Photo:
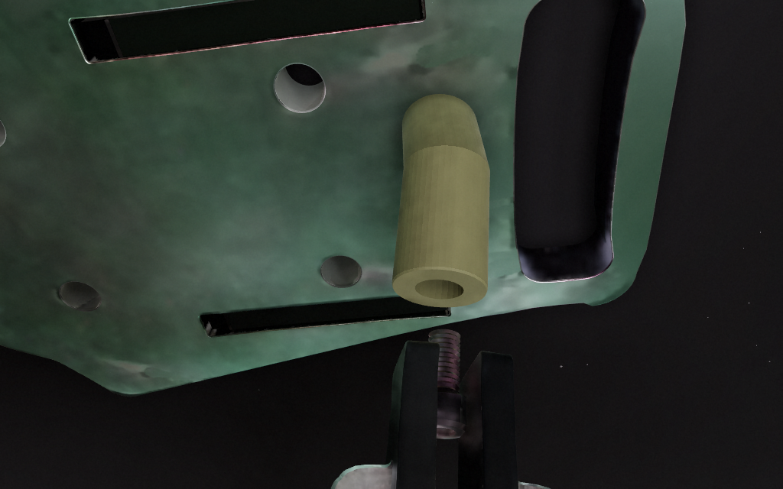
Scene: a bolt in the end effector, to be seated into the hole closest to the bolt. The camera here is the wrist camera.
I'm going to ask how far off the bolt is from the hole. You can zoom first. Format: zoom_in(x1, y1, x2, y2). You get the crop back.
zoom_in(350, 240, 580, 470)
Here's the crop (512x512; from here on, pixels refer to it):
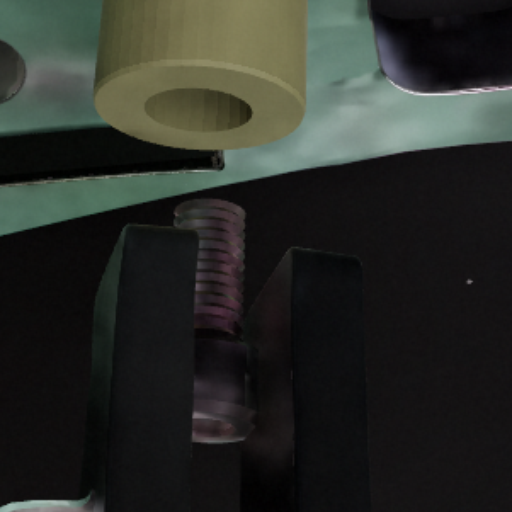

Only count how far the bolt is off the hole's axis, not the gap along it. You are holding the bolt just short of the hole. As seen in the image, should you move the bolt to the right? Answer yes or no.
No

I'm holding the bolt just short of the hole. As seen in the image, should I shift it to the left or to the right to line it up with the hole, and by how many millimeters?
To the left, 2 mm

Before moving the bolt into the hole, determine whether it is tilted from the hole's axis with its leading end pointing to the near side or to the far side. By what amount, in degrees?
5° to the far side

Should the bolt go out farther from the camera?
No

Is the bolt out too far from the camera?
Yes

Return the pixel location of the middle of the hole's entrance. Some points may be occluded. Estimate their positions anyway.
[198, 110]

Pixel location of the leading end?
[209, 213]

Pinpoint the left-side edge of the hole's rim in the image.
[143, 107]

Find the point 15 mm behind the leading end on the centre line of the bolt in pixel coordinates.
[205, 345]

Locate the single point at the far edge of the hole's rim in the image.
[197, 131]

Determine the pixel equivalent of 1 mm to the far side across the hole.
3.7

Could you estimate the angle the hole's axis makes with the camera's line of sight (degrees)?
66

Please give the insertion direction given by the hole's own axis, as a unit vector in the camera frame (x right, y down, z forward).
[0.09, -0.88, 0.46]

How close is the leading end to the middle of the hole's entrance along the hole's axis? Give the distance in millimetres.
9 mm

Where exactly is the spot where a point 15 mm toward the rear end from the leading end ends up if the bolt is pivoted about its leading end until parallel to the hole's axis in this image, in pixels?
[202, 348]

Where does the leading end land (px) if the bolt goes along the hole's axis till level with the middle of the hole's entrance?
[213, 140]
